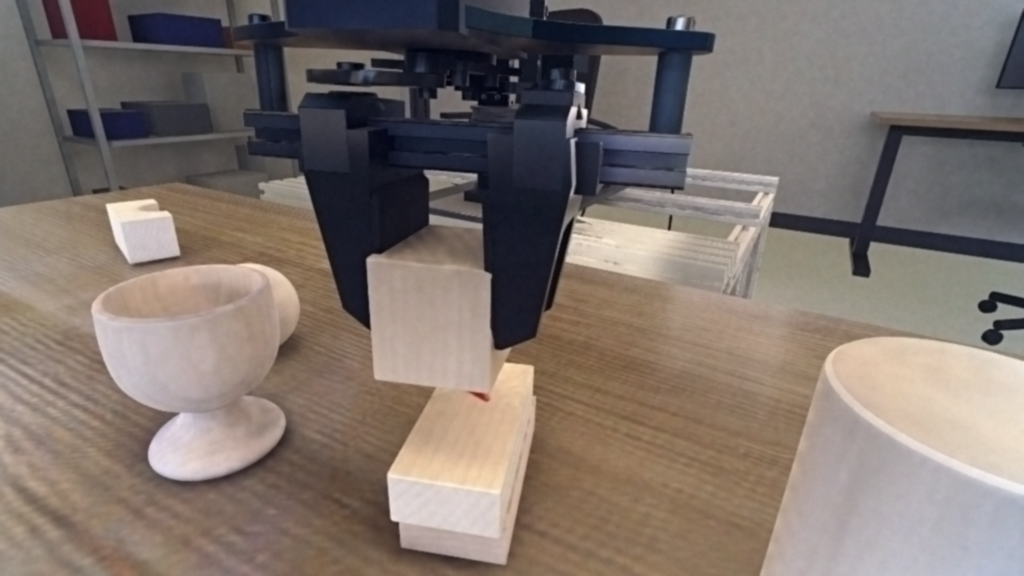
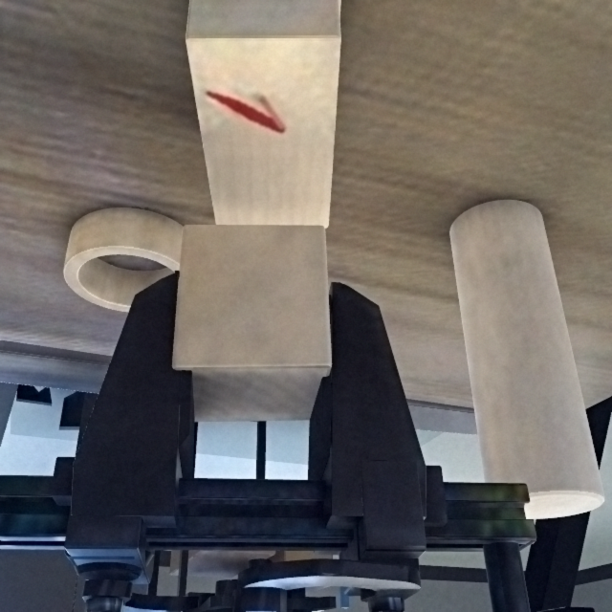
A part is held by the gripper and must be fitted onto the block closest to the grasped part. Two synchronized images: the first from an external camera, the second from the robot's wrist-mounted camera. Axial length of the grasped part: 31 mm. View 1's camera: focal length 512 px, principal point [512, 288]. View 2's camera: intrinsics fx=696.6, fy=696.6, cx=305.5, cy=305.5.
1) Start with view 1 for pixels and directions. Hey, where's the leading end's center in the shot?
[450, 357]
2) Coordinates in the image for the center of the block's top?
[472, 410]
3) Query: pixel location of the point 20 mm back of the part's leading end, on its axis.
[449, 286]
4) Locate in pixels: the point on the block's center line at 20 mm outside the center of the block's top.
[472, 350]
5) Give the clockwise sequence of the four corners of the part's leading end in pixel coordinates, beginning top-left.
[421, 326], [517, 338], [489, 398], [373, 380]
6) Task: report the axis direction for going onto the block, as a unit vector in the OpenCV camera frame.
[-0.03, 0.93, 0.38]
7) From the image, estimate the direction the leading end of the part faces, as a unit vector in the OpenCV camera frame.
[-0.02, 0.93, 0.38]
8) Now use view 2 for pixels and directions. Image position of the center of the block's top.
[268, 149]
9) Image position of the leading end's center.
[253, 263]
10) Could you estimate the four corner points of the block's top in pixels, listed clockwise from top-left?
[183, 36], [343, 37], [329, 229], [215, 229]
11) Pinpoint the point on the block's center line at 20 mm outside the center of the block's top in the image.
[267, 223]
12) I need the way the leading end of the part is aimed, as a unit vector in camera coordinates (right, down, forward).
[-0.01, -0.87, 0.49]
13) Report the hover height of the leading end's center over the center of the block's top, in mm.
23.2
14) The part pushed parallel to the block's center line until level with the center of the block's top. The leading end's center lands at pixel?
[256, 179]
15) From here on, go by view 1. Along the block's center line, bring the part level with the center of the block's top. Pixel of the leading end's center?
[452, 430]
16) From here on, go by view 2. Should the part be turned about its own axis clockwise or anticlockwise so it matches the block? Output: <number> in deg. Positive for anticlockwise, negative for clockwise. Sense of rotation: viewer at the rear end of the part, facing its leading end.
2.6
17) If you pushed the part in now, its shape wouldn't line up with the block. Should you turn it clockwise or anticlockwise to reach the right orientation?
Turn it anticlockwise.
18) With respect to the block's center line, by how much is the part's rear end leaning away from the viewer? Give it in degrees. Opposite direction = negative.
0.1
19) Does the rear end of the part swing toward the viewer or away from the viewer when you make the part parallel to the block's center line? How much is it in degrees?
0.1° toward
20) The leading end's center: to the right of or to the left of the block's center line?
Left
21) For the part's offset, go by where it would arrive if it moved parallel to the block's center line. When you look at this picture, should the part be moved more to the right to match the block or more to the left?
right
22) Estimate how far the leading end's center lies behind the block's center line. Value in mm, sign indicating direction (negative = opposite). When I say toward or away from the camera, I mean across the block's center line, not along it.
10.4
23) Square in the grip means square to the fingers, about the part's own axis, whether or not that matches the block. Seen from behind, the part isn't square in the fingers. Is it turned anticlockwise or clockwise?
anticlockwise
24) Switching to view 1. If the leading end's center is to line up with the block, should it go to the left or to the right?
Right
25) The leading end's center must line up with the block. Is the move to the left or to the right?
Right
